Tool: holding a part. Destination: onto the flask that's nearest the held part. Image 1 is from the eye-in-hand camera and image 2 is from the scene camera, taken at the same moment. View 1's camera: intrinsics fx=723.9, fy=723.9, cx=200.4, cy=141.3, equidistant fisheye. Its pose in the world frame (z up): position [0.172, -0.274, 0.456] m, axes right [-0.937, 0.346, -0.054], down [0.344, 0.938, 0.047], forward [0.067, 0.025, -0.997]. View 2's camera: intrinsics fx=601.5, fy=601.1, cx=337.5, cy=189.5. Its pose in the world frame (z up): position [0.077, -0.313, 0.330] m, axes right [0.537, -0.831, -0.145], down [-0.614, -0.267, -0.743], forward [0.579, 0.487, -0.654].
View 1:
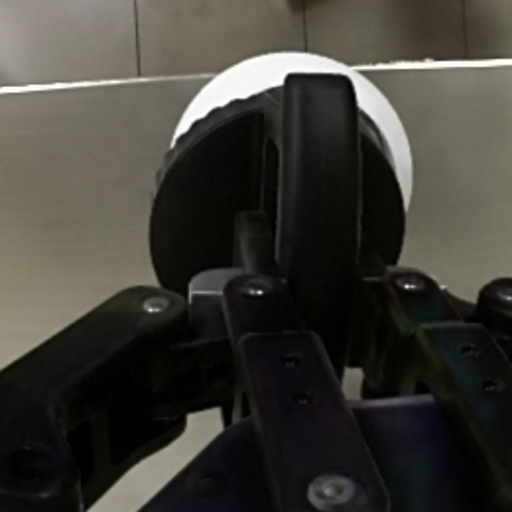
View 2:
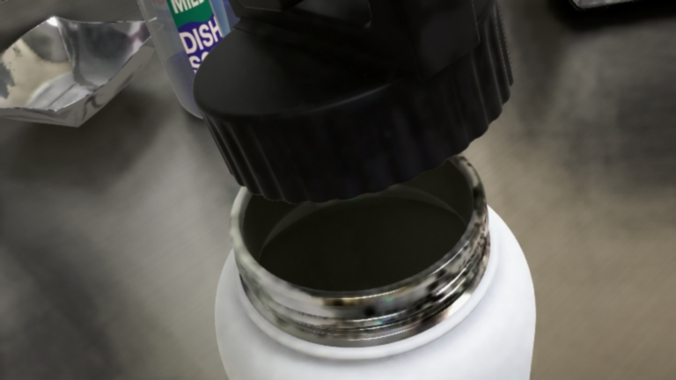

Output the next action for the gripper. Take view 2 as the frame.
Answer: Tilt the part's rear end 11° right and 4° toward the camera, pivoting on its leading end. Move the part 5.8 mm left and 9.6 mm toward the camera. Then slide it straight on.
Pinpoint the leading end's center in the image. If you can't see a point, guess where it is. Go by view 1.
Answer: (269, 211)
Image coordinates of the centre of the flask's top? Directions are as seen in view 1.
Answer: (299, 187)
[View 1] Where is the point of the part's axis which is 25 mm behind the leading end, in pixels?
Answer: (285, 241)
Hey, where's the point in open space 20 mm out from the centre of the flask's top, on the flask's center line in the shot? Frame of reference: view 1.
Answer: (305, 195)
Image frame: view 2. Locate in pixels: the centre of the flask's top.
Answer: (353, 197)
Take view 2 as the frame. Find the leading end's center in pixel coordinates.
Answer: (364, 108)
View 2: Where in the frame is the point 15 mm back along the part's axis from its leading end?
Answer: (343, 53)
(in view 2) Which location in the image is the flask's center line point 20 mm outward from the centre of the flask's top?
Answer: (342, 131)
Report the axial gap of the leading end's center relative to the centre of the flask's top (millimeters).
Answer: 18.7
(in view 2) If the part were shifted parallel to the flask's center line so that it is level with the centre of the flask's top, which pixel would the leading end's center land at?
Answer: (372, 169)
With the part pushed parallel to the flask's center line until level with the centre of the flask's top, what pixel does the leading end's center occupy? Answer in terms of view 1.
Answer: (267, 203)
